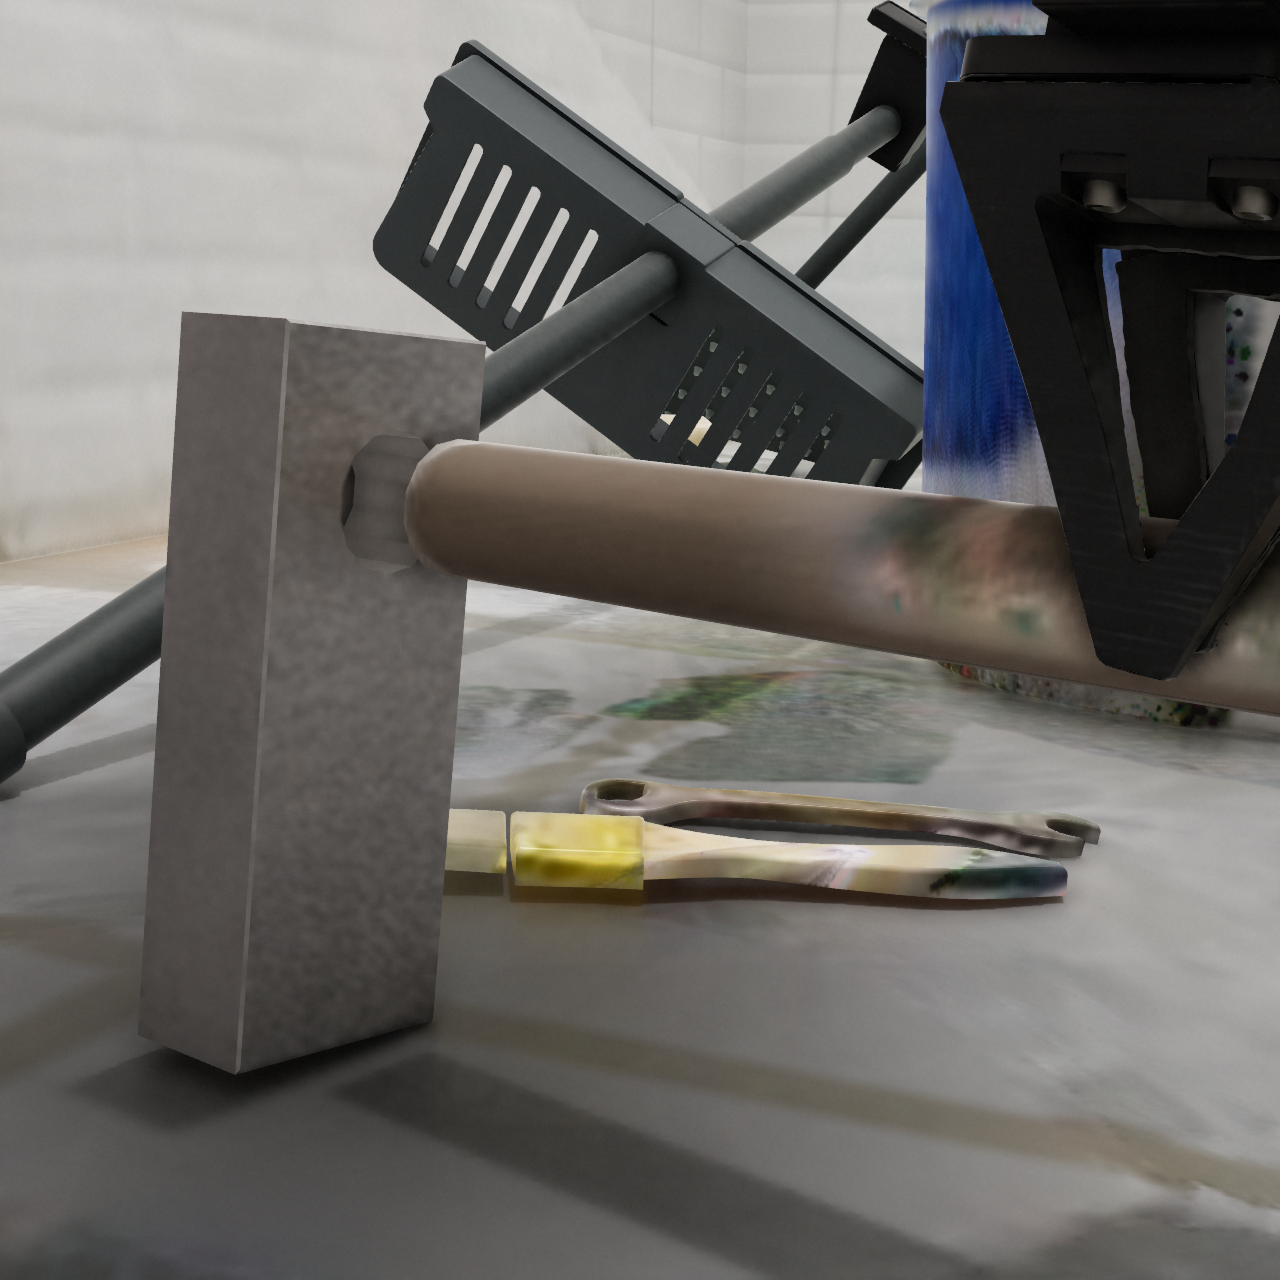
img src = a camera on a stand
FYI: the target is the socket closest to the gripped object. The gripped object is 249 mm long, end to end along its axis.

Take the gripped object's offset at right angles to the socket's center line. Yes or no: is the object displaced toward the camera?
No
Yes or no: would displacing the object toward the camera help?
Yes
